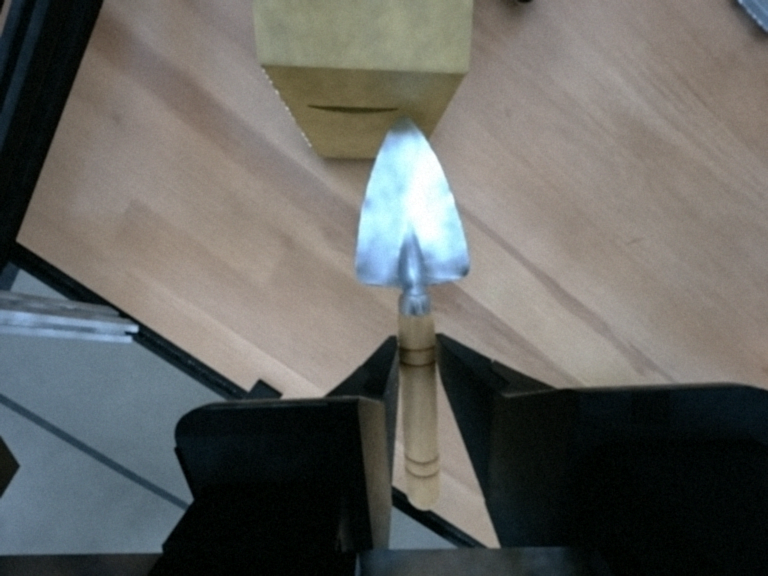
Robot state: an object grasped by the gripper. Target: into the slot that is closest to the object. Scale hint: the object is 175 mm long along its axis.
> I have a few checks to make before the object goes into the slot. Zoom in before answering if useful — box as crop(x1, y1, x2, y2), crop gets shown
crop(180, 50, 550, 420)
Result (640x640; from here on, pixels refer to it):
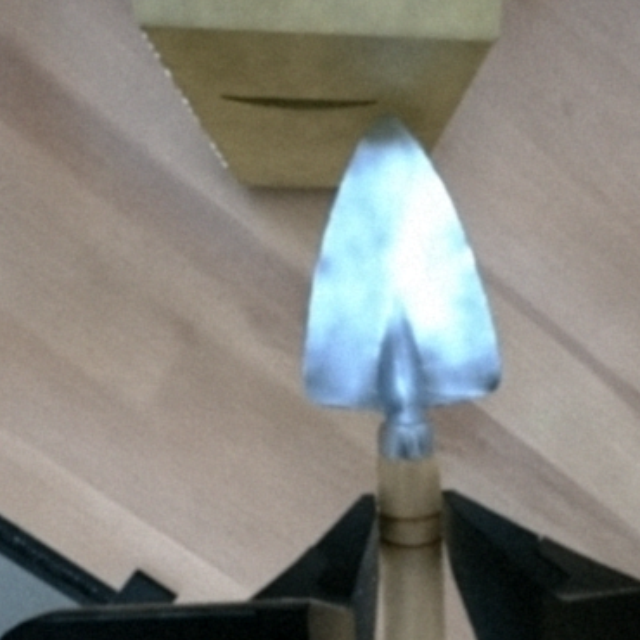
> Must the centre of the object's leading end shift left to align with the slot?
Yes
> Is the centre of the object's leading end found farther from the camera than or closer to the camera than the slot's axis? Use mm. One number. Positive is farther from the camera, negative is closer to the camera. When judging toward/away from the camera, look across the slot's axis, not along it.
-2.9
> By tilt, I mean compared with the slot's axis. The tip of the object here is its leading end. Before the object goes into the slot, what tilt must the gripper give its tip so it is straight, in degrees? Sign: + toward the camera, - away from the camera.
+7°
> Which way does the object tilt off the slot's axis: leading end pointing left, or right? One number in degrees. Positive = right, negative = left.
-3
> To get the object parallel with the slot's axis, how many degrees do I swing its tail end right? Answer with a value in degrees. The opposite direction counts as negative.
-3
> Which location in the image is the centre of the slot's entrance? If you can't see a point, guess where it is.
(300, 104)
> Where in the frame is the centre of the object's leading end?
(387, 113)
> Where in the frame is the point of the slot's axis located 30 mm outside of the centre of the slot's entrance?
(302, 230)
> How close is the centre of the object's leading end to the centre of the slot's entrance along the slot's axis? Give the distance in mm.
3.2 mm
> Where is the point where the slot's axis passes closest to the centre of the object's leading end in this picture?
(300, 118)
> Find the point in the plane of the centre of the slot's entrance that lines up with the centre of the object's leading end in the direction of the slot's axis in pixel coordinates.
(387, 99)
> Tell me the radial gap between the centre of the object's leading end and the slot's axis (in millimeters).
22.1 mm
